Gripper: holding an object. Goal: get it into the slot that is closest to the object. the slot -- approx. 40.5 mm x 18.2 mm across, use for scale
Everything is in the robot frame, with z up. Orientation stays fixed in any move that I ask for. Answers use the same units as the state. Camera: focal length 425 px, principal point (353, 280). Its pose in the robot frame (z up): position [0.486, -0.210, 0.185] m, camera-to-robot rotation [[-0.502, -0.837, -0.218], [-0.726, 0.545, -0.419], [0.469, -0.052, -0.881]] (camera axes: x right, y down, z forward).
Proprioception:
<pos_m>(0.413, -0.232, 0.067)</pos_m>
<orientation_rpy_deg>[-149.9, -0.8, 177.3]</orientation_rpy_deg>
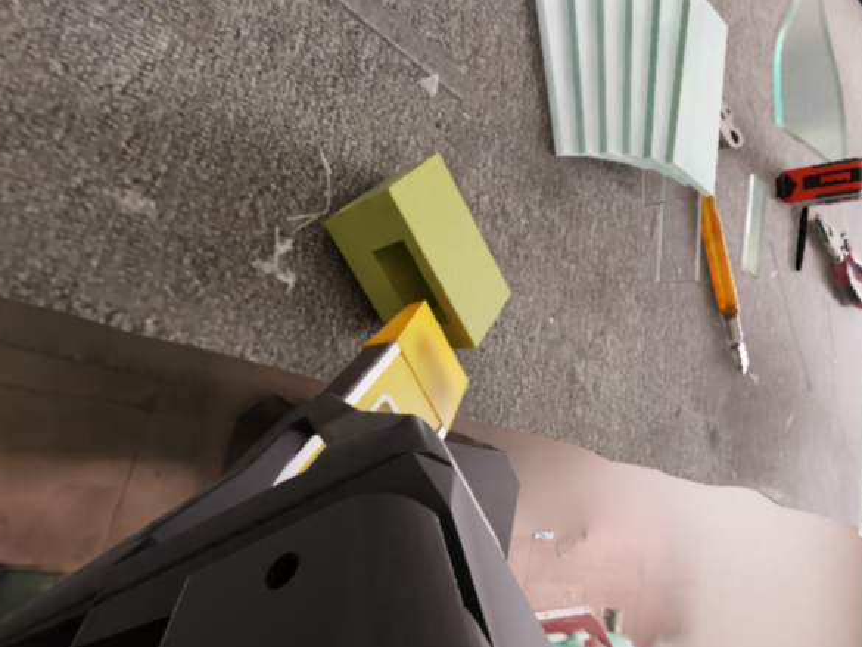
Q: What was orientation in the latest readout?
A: [-149.9, -0.8, 177.3]
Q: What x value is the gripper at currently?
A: 0.413
